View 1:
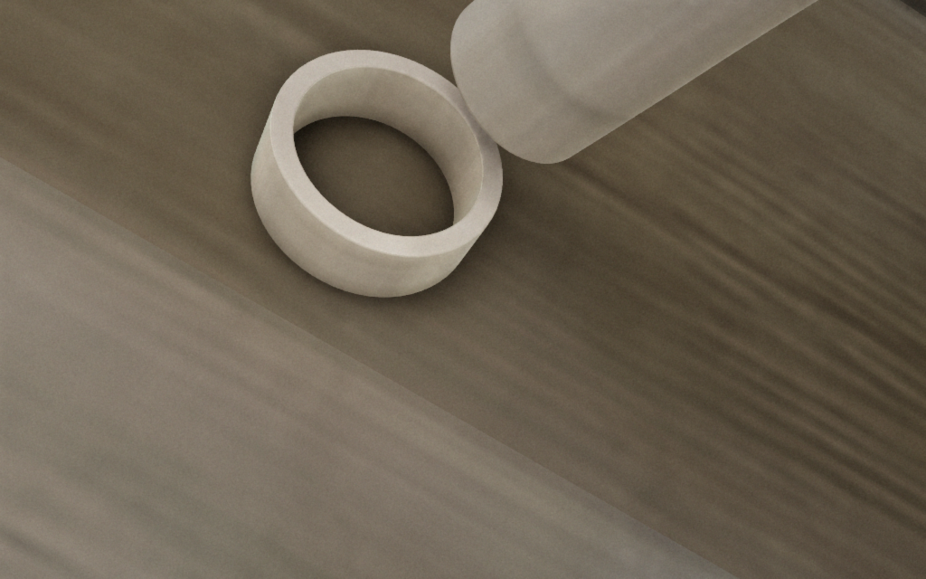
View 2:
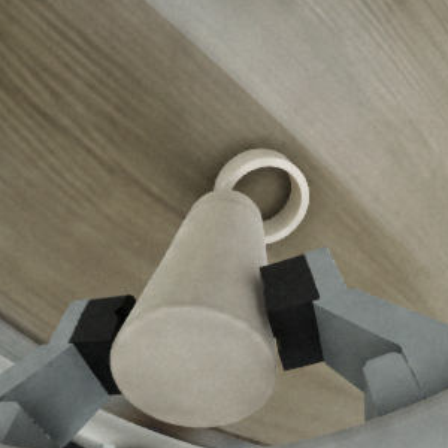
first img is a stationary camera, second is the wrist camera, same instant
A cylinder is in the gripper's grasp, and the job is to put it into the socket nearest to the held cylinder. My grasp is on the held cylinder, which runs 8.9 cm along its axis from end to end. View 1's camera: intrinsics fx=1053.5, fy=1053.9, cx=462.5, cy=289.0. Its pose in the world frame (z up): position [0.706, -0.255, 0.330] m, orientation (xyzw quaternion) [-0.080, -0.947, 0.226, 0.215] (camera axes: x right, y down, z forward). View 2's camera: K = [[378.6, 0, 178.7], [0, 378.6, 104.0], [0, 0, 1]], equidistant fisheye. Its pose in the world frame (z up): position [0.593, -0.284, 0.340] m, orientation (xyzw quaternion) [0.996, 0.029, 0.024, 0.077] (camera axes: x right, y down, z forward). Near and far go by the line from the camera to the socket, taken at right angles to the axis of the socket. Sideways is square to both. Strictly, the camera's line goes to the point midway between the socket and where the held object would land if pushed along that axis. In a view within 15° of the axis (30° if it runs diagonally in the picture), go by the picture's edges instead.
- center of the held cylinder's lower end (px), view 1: x=519, y=82
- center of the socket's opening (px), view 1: x=391, y=148
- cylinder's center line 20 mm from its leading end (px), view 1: x=604, y=19
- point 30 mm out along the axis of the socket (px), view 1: x=458, y=26
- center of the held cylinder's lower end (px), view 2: x=224, y=226
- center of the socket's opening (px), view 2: x=265, y=203
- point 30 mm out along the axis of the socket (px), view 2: x=286, y=236
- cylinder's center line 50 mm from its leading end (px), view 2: x=213, y=281
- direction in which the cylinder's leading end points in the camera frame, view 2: [0.17, 0.02, 0.99]
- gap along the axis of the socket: 13.1 mm
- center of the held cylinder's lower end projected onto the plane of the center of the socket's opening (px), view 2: x=219, y=211
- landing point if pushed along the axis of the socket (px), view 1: x=488, y=128
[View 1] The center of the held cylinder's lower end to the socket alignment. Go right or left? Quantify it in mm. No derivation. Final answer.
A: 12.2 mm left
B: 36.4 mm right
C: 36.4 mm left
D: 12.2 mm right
A
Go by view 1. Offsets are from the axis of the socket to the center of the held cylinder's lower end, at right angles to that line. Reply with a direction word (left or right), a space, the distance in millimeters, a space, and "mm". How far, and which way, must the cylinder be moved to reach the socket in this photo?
left 12.2 mm
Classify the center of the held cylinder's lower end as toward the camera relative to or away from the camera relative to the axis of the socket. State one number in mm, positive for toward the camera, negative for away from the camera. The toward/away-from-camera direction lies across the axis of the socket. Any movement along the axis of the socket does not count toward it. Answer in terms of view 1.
-15.5
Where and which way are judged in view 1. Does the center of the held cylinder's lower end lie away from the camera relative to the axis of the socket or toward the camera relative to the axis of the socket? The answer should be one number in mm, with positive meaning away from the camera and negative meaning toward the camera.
+15.5
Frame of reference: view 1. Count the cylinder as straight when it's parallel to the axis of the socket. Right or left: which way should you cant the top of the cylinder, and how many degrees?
Left, 16 degrees
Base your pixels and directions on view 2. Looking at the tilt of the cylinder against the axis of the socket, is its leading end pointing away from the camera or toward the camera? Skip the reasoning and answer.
away
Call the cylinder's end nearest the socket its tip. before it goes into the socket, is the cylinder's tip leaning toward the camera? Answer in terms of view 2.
no
